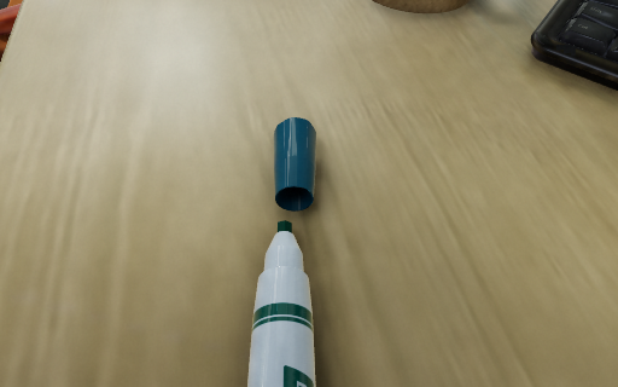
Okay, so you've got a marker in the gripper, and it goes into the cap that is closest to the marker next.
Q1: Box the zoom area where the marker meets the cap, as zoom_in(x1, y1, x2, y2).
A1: zoom_in(210, 160, 350, 300)
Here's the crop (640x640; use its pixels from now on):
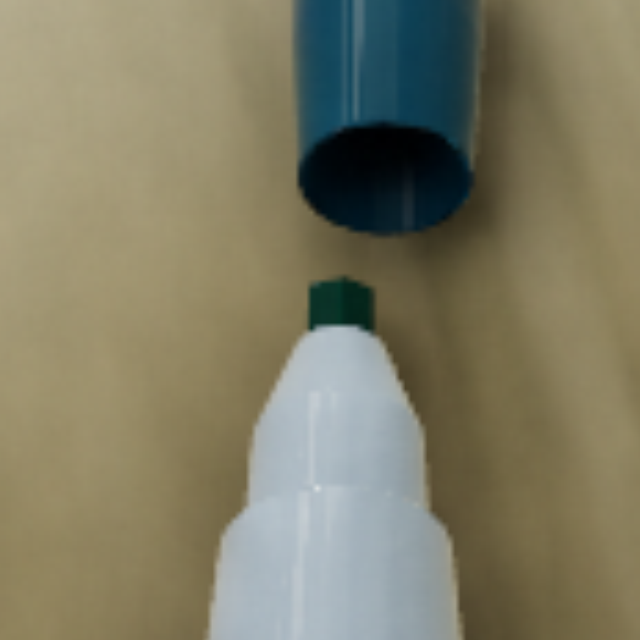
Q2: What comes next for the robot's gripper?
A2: Move the marker 0.38 cm right. Then slide it straight in.
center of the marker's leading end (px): (334, 280)
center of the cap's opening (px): (385, 180)
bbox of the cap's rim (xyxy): [303, 124, 467, 232]
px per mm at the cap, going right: 12.8
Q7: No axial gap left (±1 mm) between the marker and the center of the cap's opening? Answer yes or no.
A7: no
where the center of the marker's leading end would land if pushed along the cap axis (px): (337, 176)
